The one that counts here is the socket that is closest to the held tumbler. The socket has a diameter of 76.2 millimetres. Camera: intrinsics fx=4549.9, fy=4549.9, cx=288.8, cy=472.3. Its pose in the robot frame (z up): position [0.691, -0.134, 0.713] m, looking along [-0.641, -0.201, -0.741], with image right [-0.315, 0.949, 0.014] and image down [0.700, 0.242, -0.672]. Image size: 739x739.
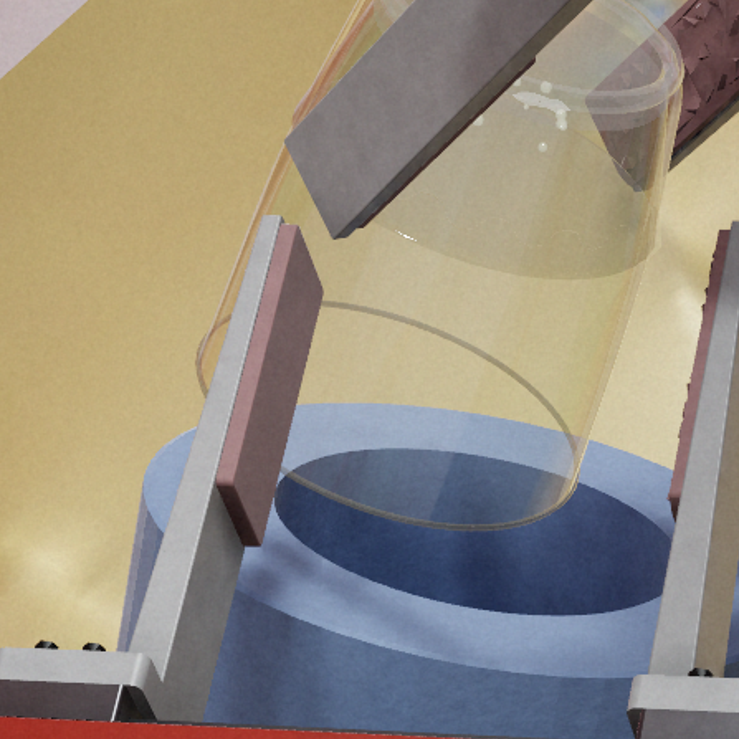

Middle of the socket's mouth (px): [477, 528]
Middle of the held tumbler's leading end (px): [388, 414]
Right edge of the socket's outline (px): [680, 566]
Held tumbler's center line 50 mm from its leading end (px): [472, 183]
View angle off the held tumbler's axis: 61 degrees
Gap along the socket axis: 18.6 mm
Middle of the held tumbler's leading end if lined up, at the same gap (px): [494, 436]
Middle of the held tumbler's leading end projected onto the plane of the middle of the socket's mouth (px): [371, 506]
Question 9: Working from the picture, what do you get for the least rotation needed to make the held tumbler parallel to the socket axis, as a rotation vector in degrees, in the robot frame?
[9, -7, 5]
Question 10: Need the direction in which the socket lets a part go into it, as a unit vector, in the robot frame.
[0.46, 0.00, -0.89]
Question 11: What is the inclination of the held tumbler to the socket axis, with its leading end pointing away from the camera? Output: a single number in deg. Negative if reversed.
9
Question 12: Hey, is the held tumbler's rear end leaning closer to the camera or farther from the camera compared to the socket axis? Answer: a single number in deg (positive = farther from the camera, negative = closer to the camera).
-9
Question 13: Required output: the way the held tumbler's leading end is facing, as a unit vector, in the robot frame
[0.34, -0.18, -0.92]
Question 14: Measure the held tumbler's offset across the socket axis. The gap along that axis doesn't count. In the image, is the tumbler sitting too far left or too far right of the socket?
Left
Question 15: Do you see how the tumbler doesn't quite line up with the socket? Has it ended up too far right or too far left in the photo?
It's ended up too far left.
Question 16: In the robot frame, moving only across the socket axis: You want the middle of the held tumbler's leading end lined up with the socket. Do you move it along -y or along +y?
+y
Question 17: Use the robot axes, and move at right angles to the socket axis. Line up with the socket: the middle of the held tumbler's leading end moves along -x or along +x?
-x
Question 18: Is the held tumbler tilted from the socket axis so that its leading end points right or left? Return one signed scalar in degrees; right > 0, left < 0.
-9
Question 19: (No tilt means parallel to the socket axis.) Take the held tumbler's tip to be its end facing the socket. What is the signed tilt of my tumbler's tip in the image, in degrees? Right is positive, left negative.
-9°
